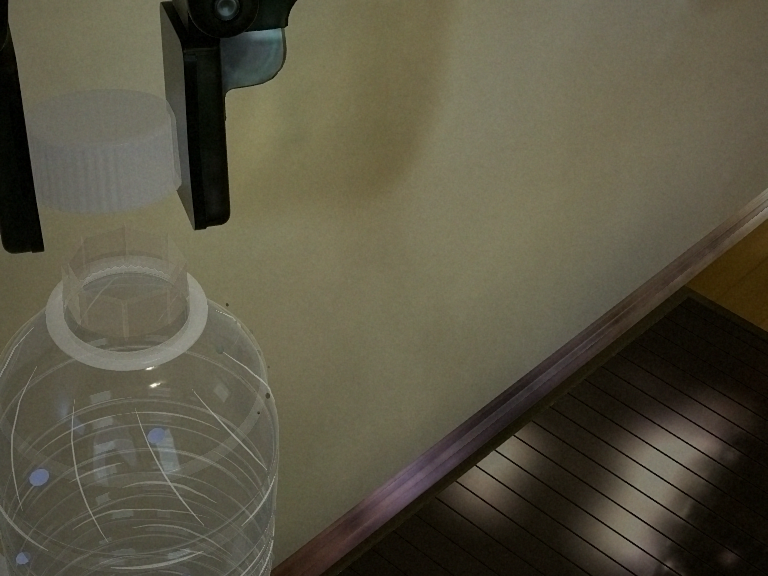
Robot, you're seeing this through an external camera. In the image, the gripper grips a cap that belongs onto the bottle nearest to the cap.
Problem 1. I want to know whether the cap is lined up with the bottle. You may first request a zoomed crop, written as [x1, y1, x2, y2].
[0, 80, 280, 360]
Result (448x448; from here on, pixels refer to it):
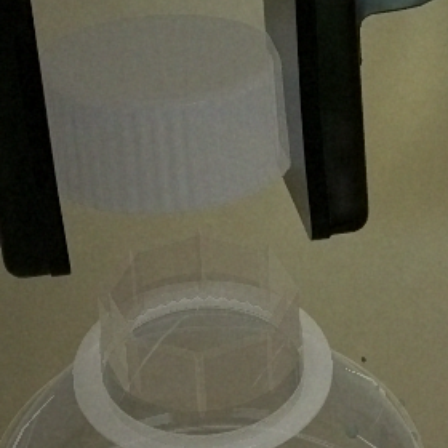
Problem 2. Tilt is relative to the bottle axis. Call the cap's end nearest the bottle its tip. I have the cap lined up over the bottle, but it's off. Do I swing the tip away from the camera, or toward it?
Away from the camera.
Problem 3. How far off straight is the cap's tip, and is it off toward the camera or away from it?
15°, toward the camera
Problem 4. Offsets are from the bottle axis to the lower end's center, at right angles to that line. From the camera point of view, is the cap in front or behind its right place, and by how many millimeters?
Behind, 5 mm
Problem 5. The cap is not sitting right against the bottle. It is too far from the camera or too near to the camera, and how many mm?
Too far from the camera, by 5 mm.
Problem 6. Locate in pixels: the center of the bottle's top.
(199, 292)
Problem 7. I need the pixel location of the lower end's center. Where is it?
(169, 161)
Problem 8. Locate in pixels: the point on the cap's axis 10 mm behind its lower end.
(161, 82)
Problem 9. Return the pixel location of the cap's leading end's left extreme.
(41, 171)
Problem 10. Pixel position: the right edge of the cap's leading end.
(293, 152)
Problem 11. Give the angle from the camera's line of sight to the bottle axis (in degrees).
48°
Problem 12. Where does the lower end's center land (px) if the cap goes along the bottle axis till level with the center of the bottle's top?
(176, 263)
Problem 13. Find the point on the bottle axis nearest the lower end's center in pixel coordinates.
(192, 190)
